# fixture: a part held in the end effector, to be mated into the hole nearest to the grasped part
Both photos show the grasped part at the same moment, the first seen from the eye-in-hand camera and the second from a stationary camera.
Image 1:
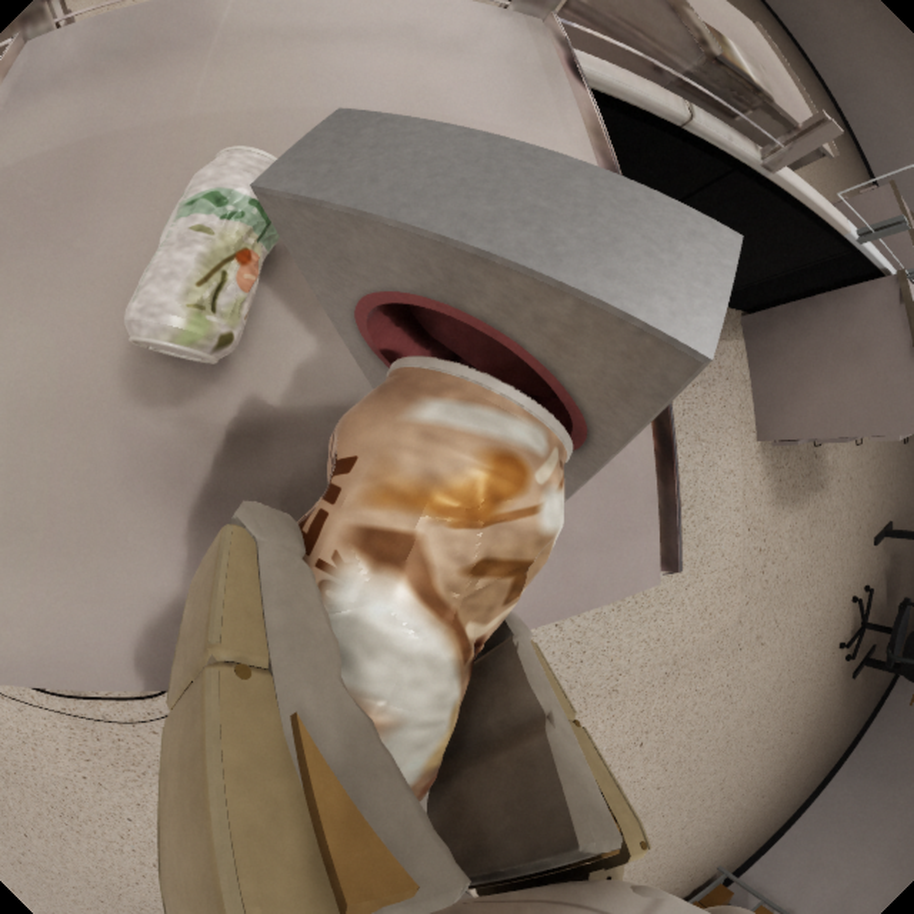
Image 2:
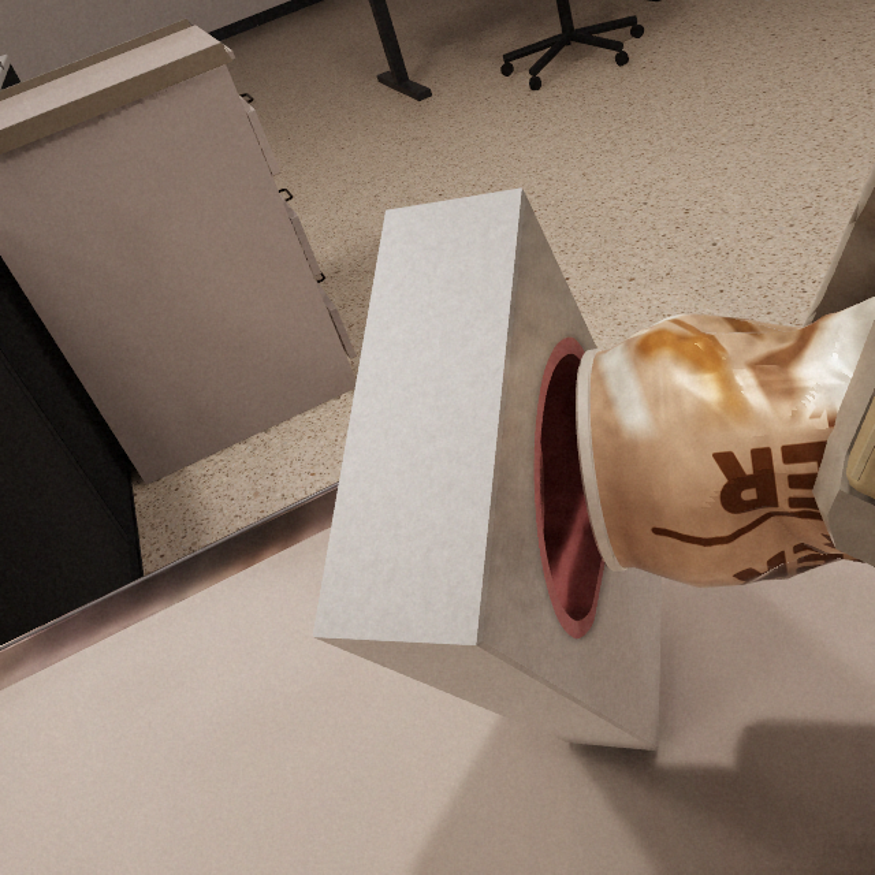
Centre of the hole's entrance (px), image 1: [464, 382]
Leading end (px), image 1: [479, 412]
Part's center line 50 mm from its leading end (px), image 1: [399, 579]
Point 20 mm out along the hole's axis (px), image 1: [427, 442]
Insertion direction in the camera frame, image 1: [0.50, -0.85, 0.19]
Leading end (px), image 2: [601, 460]
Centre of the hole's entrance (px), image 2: [577, 485]
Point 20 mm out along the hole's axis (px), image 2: [661, 483]
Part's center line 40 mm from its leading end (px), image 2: [773, 441]
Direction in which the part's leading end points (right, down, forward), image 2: [-0.93, 0.12, 0.36]
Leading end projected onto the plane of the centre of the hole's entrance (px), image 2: [581, 460]
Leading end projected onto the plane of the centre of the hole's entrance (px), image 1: [488, 397]

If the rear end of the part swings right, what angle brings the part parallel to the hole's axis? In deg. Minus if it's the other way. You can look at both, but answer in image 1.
-5
